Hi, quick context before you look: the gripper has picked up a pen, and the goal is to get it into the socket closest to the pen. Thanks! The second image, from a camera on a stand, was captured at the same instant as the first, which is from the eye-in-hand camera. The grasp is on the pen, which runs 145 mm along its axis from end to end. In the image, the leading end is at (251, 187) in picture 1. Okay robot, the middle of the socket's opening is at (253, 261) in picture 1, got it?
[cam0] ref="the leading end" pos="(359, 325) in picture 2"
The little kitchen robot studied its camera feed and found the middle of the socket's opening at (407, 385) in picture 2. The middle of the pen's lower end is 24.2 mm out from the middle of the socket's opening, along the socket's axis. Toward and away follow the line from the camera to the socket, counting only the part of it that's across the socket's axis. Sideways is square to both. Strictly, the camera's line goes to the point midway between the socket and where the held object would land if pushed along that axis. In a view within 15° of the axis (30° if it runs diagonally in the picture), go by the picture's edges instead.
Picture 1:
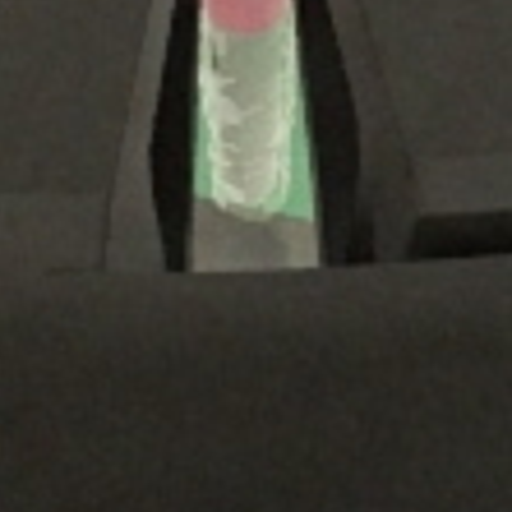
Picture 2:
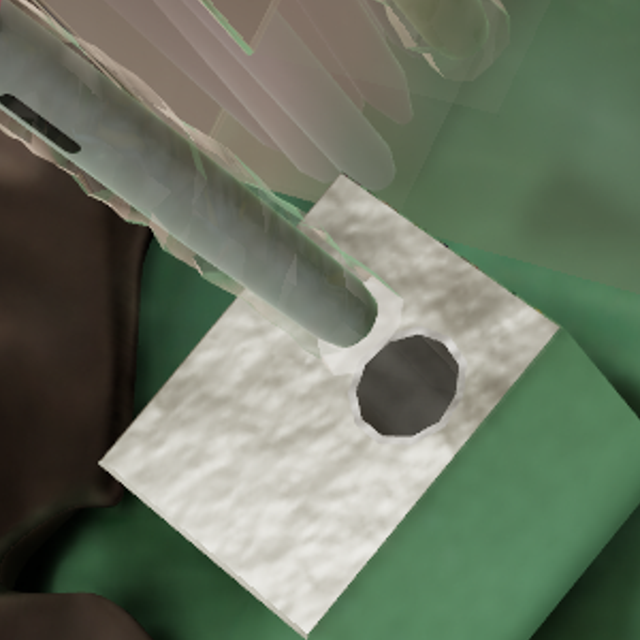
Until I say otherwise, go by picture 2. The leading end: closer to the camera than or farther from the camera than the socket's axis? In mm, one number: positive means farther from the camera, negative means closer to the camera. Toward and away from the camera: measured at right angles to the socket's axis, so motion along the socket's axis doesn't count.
-3

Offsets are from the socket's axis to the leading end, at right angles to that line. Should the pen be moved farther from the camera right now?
Yes

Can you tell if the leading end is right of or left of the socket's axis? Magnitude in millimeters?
Right, 1 mm

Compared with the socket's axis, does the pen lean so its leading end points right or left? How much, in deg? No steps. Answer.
Right, 6°

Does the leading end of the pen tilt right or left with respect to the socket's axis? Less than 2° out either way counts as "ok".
Right

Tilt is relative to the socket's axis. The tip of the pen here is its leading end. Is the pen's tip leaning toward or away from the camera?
It's leaning toward the camera.

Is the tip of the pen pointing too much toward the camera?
Yes
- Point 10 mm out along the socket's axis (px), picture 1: (252, 236)
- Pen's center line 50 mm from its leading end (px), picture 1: (248, 84)
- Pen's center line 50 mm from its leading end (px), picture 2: (127, 148)
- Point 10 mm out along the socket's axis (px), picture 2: (381, 359)
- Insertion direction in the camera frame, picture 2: [0.34, 0.36, 0.87]
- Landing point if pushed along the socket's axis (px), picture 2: (423, 390)
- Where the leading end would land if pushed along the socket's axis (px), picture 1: (252, 250)
